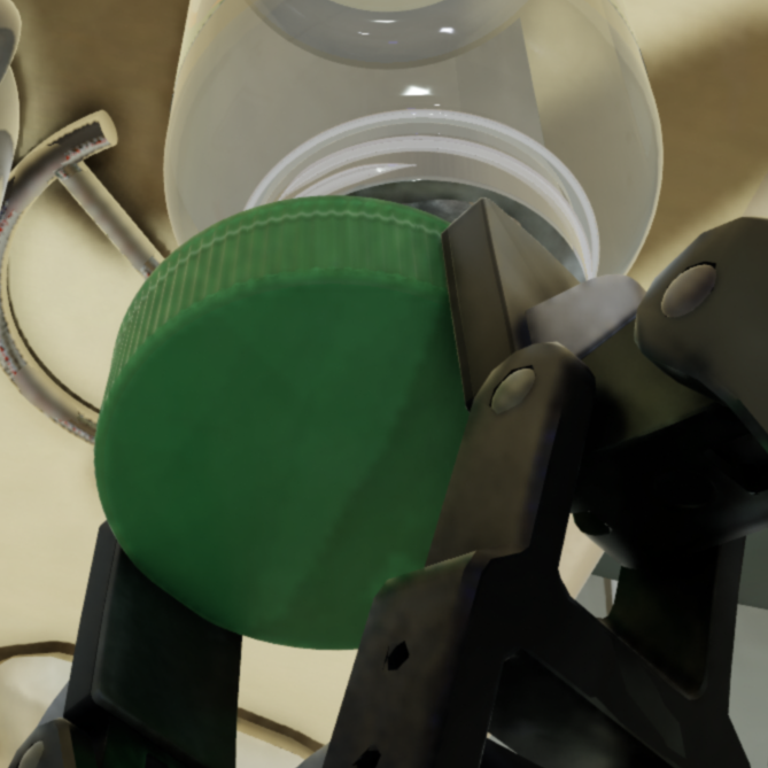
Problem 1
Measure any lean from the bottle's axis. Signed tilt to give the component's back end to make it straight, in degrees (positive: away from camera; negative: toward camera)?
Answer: +8°
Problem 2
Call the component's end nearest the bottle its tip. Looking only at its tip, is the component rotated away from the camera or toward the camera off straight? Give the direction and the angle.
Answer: Away from the camera, 8°
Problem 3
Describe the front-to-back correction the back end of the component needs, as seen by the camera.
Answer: Leaning away from the camera
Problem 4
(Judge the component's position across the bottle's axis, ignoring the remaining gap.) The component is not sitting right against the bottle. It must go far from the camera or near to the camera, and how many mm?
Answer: Far from the camera, by 2.4 mm.
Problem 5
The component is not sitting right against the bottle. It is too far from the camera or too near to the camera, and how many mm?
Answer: Too near to the camera, by 2.4 mm.
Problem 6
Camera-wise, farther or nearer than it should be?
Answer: Nearer
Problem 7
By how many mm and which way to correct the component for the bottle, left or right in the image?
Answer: 11.9 mm right
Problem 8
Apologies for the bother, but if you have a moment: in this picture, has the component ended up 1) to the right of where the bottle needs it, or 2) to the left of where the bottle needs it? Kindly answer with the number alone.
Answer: 2
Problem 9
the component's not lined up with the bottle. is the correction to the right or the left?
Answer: to the right
